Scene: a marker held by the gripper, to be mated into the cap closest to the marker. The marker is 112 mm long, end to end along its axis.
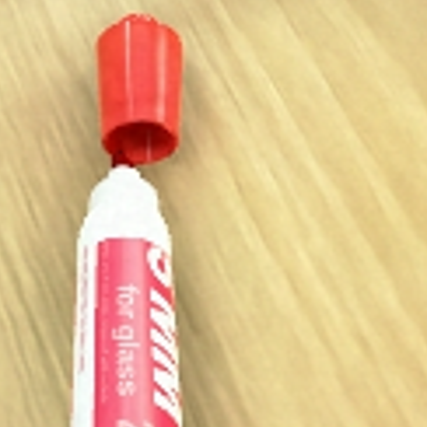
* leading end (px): [119, 155]
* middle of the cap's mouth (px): [140, 143]
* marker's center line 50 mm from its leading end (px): [121, 352]
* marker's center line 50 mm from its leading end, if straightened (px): [120, 394]
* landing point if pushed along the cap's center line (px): [119, 147]

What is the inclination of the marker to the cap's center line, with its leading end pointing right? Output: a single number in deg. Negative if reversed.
0

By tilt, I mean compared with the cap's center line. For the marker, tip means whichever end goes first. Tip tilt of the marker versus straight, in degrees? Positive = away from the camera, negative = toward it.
+16°

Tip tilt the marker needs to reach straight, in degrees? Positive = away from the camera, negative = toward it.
-16°
